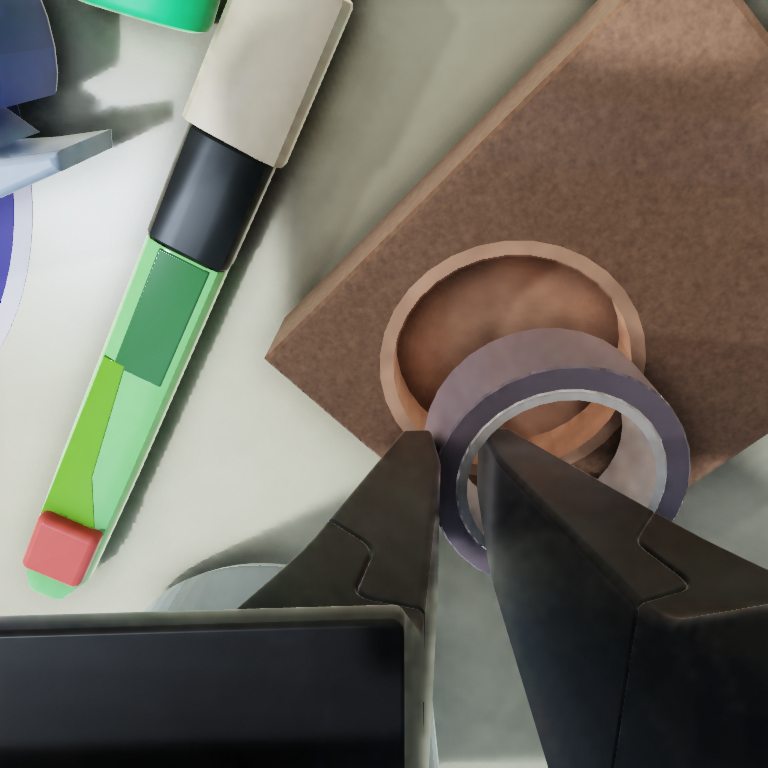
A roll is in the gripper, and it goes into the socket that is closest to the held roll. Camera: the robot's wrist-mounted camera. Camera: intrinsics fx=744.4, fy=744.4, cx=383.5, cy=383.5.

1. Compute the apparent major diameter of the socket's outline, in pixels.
239

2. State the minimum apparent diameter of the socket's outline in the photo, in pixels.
211

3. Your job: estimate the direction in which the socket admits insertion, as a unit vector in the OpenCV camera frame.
[0.07, -0.45, 0.89]

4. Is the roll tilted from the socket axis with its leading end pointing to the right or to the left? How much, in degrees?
6° left

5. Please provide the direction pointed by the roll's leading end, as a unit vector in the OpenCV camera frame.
[-0.03, -0.41, 0.91]

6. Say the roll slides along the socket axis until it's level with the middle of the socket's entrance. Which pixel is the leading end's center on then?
x=535, y=424

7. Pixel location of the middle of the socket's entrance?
x=510, y=369

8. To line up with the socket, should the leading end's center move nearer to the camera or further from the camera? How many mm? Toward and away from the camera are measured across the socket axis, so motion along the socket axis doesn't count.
10.8 mm nearer

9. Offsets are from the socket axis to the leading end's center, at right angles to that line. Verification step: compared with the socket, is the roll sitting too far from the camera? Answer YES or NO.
YES

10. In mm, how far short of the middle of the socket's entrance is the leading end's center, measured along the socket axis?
3.6 mm

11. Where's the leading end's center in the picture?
x=538, y=435
